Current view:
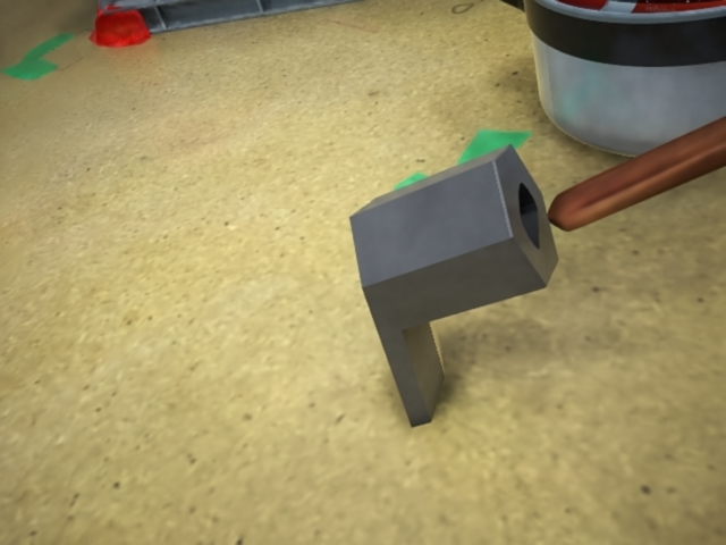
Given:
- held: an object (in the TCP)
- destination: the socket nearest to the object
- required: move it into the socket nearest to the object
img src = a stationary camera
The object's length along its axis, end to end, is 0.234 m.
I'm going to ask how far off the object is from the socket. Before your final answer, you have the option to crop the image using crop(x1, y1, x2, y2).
crop(460, 80, 710, 330)
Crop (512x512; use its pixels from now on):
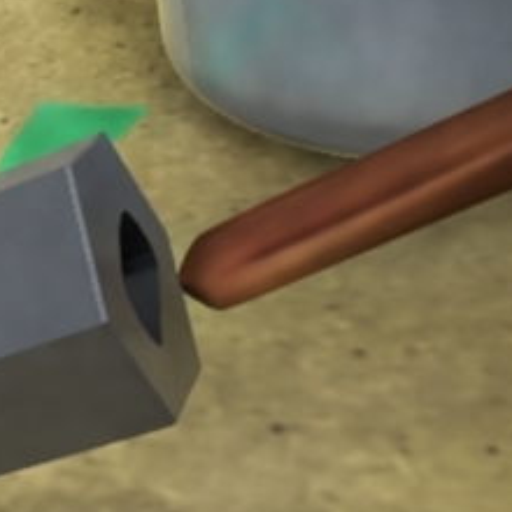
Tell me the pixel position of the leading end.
(181, 284)
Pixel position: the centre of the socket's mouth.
(140, 273)
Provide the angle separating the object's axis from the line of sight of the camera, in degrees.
75 degrees
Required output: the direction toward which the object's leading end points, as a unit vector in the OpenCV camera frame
[-0.78, 0.37, 0.50]
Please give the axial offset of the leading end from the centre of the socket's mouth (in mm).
3 mm
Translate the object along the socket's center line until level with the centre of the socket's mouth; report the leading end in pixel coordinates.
(161, 291)
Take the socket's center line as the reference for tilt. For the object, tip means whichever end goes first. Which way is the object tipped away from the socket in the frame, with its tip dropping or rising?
dropping
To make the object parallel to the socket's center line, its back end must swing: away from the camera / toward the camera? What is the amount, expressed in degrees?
away, 1 degree
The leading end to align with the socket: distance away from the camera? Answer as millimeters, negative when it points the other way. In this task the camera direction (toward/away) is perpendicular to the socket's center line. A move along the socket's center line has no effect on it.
-6
